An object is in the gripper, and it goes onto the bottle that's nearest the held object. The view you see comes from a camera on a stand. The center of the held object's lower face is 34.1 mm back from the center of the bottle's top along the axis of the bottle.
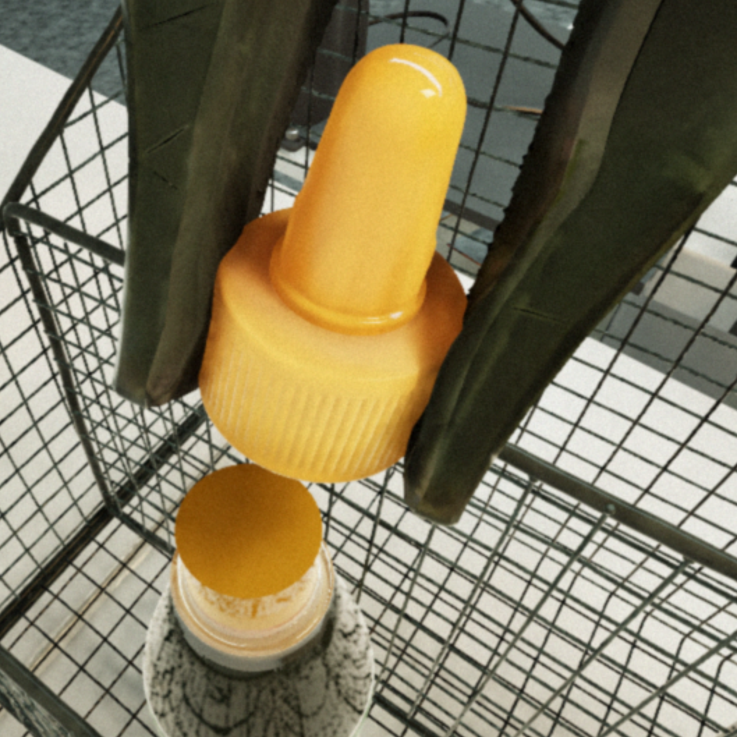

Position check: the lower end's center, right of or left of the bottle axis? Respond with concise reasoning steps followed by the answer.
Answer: Lower end at (311, 386), bottle at (248, 526)
Gap along the axis ≈ 34.1 mm
Pushed straight on, it lands at (304, 509)
Its miss has a component of 56.7 px right
Scale that way ≈ 5.84 px/mm
Offset = 56.7 / 5.84 = 9.7 mm
So: Right
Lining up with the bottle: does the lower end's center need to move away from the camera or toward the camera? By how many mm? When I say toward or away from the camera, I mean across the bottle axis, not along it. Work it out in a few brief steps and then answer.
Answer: Lower end at (311, 386), bottle at (248, 526)
Gap along the axis ≈ 34.1 mm
Pushed straight on, it lands at (304, 509)
Its miss has a component of 17.4 px away from the camera
Scale that way ≈ 5.26 px/mm
Offset = 17.4 / 5.26 = 3.3 mm
So: 3.3 mm toward
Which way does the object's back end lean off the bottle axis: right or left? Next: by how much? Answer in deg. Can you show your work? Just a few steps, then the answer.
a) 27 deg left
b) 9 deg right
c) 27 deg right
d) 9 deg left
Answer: Lower end at (311, 386)
30 mm back along its center line: (368, 207)
If it were straight, that would be at (321, 206)
The difference has a component of 47.7 px right
At about 9.74 px/mm, that's 47.7 / 9.74 = 4.9 mm
Its back end leans asin(4.9 / 30) = 9° that way, so its lower end points left
So: b
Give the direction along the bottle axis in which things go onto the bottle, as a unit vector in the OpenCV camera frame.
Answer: [0.05, 0.64, 0.77]
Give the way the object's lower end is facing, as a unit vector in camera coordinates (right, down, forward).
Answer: [-0.11, 0.63, 0.77]
